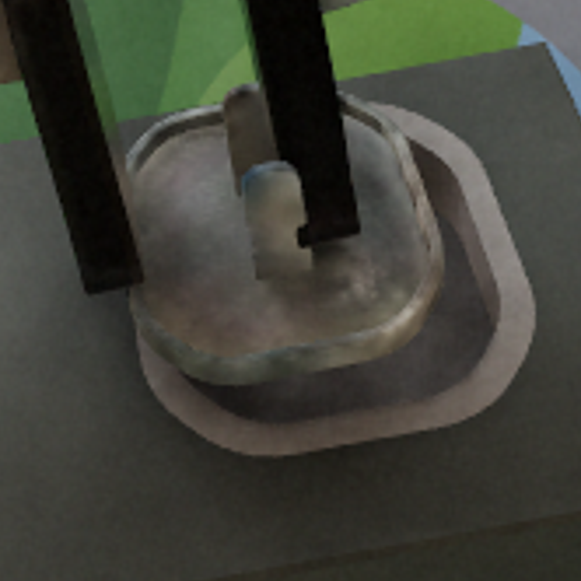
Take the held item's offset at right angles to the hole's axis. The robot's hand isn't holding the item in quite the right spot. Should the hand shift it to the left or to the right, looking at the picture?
It should shift it to the right.
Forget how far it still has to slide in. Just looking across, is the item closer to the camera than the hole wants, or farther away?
closer
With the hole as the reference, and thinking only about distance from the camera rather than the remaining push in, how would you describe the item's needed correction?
Further from the camera
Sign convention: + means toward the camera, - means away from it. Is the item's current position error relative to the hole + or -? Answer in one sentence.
The error is +.
